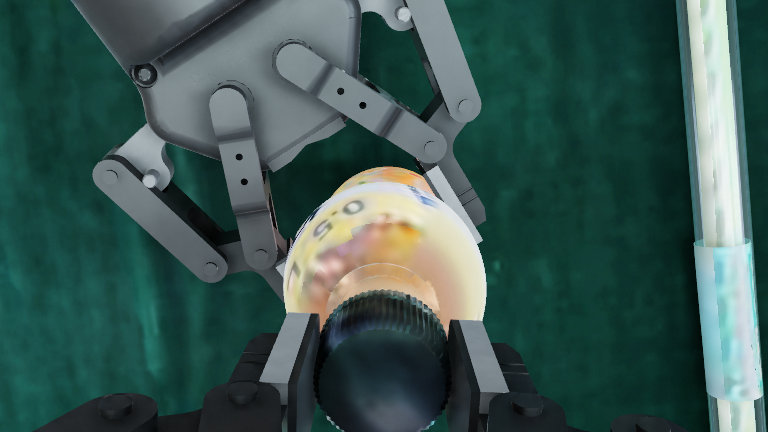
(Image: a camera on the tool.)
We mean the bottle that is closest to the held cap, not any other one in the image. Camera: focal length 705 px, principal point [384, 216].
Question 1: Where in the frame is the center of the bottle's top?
[382, 338]
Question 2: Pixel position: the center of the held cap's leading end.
[383, 349]
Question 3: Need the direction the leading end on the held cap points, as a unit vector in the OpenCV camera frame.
[0.01, -0.28, 0.96]
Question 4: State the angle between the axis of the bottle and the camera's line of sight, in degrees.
17
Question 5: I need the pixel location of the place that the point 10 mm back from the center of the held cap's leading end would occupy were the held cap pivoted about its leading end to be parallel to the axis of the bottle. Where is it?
[382, 363]
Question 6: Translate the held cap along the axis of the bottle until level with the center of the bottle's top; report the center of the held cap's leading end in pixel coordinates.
[383, 340]
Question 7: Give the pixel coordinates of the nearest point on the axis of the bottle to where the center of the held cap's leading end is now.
[381, 348]
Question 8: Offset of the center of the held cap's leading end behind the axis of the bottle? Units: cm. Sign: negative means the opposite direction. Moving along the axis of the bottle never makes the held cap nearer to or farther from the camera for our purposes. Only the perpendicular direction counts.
0.03
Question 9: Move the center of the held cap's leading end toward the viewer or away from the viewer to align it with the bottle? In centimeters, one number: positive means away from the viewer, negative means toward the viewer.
-0.03
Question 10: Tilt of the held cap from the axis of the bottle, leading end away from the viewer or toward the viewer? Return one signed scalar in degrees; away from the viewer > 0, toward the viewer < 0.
-10
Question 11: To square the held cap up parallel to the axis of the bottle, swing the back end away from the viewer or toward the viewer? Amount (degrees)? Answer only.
10° toward
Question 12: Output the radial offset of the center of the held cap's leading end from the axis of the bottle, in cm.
0.04
